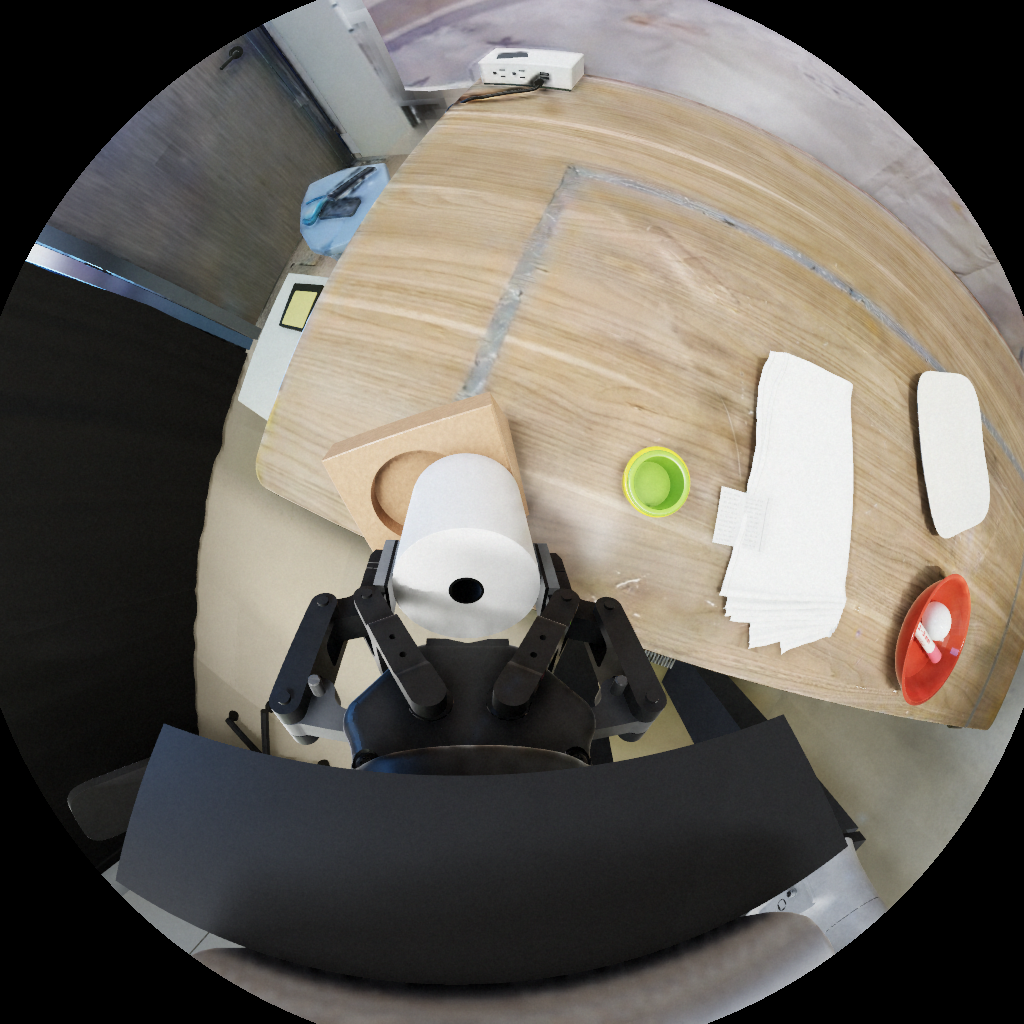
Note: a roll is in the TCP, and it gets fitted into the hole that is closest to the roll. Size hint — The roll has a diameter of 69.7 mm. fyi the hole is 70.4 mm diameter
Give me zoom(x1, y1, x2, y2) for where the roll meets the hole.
zoom(340, 330, 660, 650)
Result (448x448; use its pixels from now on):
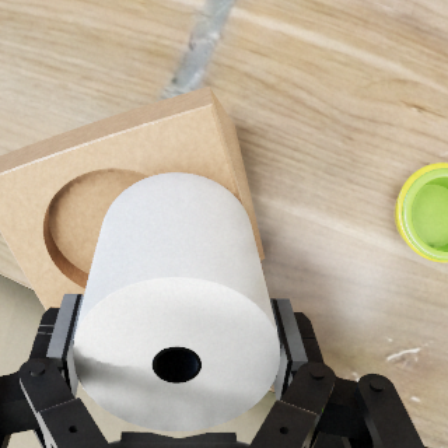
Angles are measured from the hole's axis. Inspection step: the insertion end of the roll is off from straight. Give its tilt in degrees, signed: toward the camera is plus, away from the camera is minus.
-3°
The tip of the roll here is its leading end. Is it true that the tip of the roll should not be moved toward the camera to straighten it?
No
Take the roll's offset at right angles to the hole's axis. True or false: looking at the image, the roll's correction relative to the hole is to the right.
False
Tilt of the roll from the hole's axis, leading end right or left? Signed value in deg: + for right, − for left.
+1
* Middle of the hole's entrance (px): (116, 237)
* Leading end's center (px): (176, 243)
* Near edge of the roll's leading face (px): (185, 172)
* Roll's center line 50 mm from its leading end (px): (176, 309)
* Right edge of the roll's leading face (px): (251, 250)
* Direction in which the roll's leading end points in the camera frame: [-0.10, -0.52, 0.85]
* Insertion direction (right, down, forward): [-0.10, -0.57, 0.82]
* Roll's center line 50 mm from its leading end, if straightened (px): (177, 315)
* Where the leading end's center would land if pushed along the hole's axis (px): (176, 237)
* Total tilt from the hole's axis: 3 deg
